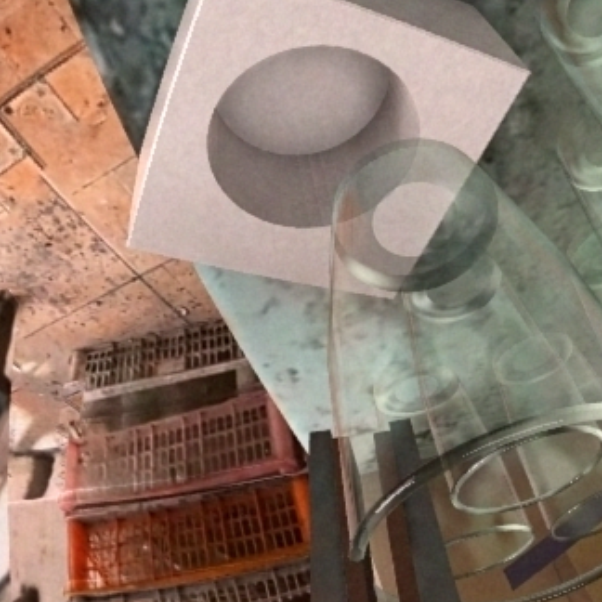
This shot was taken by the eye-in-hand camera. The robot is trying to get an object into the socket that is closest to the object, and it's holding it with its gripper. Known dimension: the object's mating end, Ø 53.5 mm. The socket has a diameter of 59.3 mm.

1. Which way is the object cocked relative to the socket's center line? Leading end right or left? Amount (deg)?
1° right
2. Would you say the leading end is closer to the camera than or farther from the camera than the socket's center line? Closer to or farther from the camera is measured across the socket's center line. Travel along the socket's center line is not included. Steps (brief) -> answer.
Leading end at x=411, y=210, socket at x=314, y=144
Gap along the axis ≈ 10.7 mm
Pushed straight in, it lands at x=402, y=188
Its miss has a component of 67.8 px farther from the camera
Scale that way ≈ 2.81 px/mm
Offset = 67.8 / 2.81 = 24.1 mm
Answer: Farther
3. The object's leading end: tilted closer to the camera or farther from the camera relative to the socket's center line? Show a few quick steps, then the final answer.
Leading end at x=411, y=210
50 mm back along its center line: x=455, y=322
If it were straight, that would be at x=464, y=344
The difference has a component of 21.5 px closer to the camera
At about 2.62 px/mm, that's 21.5 / 2.62 = 8.2 mm
Its rear end leans asin(8.2 / 50) = 9° that way, so its leading end points farther from the camera
Answer: Farther
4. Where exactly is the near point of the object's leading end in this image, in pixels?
x=391, y=141
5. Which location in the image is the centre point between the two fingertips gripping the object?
x=366, y=454
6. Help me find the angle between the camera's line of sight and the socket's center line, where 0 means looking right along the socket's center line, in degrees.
34
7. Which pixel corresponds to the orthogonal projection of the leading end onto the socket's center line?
x=319, y=166
